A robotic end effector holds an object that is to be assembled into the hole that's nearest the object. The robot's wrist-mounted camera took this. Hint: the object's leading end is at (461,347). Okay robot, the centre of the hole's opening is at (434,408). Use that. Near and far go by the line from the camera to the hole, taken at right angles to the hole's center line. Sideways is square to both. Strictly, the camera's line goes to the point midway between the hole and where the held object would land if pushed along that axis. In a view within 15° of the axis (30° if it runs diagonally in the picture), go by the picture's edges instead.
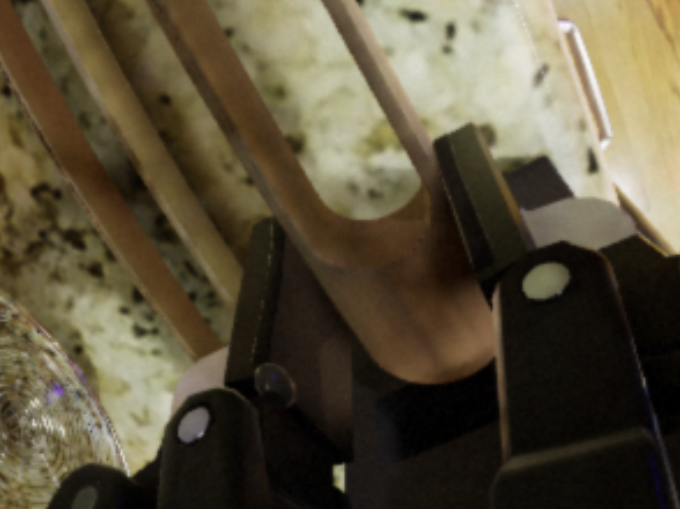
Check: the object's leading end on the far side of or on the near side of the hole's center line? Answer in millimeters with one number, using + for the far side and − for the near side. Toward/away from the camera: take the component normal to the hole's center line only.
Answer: 1.0

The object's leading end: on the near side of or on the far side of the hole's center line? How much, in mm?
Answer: 1.0 mm to the far side

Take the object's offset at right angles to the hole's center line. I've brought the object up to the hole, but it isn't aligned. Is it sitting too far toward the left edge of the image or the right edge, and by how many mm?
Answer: The right edge, 10.9 mm

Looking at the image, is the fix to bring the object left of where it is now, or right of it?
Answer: The fix is to bring it left.

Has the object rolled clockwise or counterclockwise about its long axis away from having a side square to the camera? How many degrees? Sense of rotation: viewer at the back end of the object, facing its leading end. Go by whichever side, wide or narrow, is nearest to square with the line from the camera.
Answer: 13° clockwise

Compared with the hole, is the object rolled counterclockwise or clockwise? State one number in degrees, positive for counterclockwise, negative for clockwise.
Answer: -1
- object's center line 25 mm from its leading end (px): (397,242)
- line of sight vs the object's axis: 55°
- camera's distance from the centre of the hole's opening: 12.2 cm
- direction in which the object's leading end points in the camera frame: [0.42, 0.79, 0.45]
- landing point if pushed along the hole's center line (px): (478,373)
